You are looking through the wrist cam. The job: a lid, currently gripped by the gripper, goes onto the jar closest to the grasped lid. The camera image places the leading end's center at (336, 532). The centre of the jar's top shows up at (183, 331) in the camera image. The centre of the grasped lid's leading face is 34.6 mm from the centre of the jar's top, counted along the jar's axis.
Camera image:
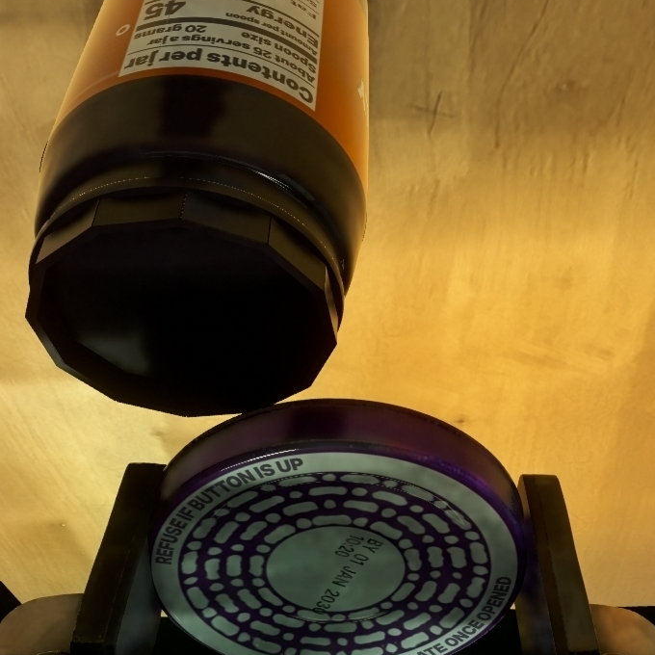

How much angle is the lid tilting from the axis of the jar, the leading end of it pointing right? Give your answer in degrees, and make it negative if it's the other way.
1
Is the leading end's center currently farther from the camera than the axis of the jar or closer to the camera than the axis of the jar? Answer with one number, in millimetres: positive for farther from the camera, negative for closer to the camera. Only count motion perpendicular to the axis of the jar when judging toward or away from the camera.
10.1
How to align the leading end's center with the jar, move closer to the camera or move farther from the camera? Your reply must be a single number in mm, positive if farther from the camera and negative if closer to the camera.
-10.1
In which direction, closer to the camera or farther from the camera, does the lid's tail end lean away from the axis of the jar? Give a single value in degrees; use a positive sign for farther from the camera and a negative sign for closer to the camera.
-11
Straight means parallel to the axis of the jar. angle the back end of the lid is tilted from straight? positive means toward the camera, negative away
+11°
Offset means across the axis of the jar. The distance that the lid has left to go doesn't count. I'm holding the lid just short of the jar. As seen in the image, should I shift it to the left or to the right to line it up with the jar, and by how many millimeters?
To the left, 32.2 mm
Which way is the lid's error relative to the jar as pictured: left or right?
Right
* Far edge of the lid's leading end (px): (314, 636)
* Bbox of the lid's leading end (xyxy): [148, 396, 523, 637]
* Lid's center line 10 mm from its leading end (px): (335, 580)
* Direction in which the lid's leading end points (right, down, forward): [-0.01, -0.59, 0.81]
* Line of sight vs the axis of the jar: 51°
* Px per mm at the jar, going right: 5.2
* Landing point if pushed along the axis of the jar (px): (341, 377)
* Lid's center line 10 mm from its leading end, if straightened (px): (335, 585)
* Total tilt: 11°
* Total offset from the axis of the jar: 33.8 mm
